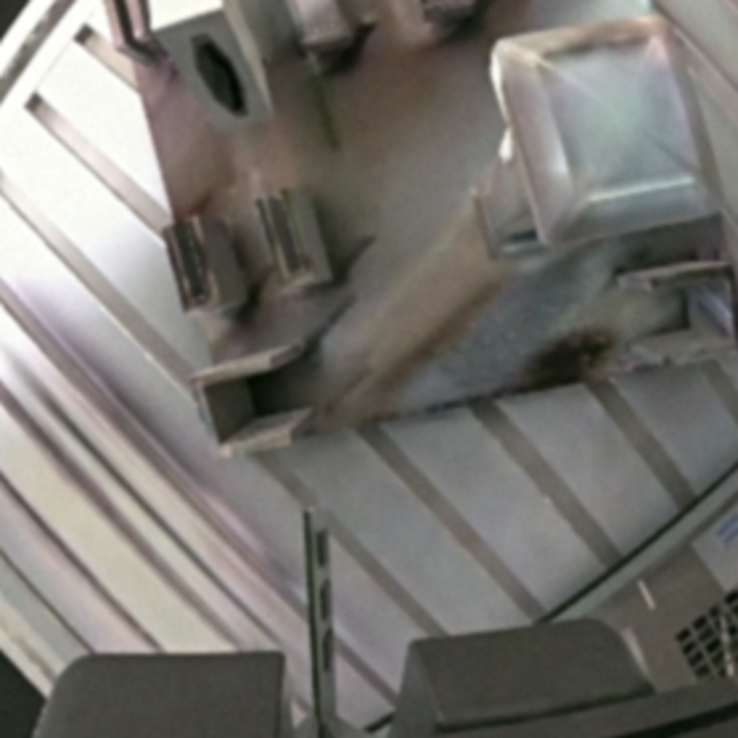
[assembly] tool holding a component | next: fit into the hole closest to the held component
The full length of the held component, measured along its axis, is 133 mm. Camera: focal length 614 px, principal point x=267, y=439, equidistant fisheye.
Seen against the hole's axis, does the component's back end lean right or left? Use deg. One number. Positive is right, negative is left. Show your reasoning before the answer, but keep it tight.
Leading end at x=315, y=507
50 mm back along its center line: x=325, y=688
If it were straight, that would be at x=343, y=689
The difference has a component of 17.9 px left
At about 3.71 px/mm, that's 17.9 / 3.71 = 4.8 mm
Its back end leans asin(4.8 / 50) = 6° that way, so its leading end points right
Final answer: -6
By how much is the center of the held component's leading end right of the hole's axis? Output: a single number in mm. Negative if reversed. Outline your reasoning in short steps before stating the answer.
Leading end at x=315, y=507, hole at x=221, y=79
Gap along the axis ≈ 131.0 mm
Pushed straight in, it lands at x=243, y=90
Its miss has a component of 19.3 px right
Scale that way ≈ 3.2 px/mm
Offset = 19.3 / 3.2 = 6.0 mm
Final answer: 6.0
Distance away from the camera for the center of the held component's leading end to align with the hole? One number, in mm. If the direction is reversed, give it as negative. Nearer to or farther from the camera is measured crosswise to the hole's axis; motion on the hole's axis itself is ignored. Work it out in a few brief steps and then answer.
Leading end at x=315, y=507, hole at x=221, y=79
Gap along the axis ≈ 131.0 mm
Pushed straight in, it lands at x=243, y=90
Its miss has a component of 14.7 px farther from the camera
Scale that way ≈ 1.92 px/mm
Offset = 14.7 / 1.92 = 7.7 mm
Final answer: -7.7
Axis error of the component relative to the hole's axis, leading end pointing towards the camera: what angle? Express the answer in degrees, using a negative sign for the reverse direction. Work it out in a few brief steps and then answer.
If it were straight, the component would be seen about 91° from end-on
It's seen about 94° from end-on
Its back end leans 94 - 91 = 3° farther from the camera, so its leading end points closer to the camera
Final answer: 3
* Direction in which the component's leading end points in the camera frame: [-0.06, -1.00, 0.05]
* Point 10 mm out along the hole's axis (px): x=225, y=103
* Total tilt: 6°
